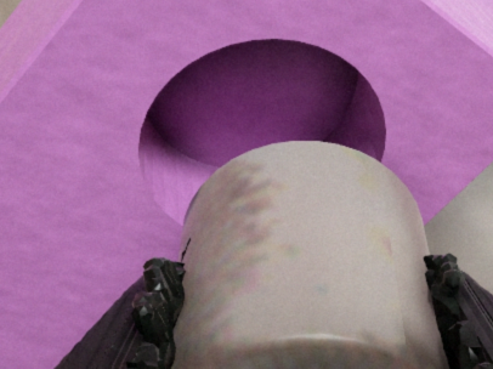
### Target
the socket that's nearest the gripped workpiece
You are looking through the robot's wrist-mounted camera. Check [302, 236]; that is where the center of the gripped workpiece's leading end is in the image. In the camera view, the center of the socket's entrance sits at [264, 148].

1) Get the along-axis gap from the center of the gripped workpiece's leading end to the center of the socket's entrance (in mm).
16 mm
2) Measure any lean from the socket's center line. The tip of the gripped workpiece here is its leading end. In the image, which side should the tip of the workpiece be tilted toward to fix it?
Left
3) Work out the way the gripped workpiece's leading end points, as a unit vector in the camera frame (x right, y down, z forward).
[-0.01, -0.50, 0.87]
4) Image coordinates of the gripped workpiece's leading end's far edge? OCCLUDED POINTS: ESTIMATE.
[320, 323]
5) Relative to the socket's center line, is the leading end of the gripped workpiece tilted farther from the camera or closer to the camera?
farther
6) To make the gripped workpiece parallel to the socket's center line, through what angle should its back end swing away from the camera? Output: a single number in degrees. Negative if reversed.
1.9
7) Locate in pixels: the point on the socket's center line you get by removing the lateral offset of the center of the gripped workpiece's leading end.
[280, 227]
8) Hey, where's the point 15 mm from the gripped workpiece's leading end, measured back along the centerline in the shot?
[305, 332]
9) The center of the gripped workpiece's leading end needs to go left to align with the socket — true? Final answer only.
yes
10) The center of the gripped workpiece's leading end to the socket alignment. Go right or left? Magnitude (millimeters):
left, 2 mm
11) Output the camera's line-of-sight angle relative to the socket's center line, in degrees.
35.5°
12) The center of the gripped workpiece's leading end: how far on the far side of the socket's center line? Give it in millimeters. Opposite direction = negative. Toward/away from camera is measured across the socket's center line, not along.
2
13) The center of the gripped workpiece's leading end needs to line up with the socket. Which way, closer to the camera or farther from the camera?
closer
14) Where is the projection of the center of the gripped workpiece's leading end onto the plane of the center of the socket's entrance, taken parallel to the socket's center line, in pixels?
[284, 157]
